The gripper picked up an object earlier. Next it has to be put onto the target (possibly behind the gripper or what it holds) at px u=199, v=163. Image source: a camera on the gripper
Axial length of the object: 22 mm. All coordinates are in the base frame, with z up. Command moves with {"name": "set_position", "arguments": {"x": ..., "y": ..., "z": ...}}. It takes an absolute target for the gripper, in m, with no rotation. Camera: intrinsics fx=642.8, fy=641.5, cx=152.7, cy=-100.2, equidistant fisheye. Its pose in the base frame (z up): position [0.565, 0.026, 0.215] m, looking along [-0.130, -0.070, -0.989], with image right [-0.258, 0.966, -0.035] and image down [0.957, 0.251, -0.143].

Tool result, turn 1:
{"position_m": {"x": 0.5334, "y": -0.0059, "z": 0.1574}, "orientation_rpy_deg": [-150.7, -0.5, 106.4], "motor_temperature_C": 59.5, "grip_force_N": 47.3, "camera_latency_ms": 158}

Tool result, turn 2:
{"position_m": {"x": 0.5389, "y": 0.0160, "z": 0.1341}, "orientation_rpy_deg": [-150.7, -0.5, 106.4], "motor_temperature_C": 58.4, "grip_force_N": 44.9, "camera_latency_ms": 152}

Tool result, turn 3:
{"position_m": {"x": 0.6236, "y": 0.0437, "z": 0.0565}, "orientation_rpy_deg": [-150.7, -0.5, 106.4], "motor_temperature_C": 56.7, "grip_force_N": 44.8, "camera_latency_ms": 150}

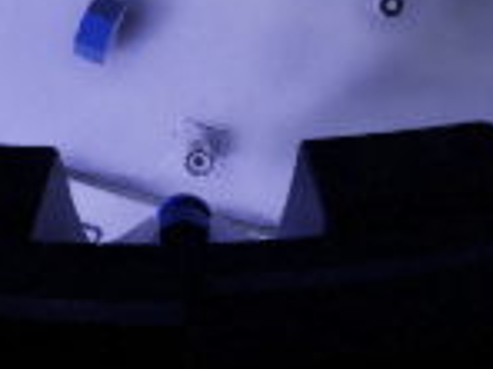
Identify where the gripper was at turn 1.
{"x": 0.5334, "y": -0.0059, "z": 0.1574}
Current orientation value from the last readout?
[-150.7, -0.5, 106.4]
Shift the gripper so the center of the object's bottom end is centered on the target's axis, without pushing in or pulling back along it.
{"name": "set_position", "arguments": {"x": 0.6149, "y": 0.0462, "z": 0.0565}}
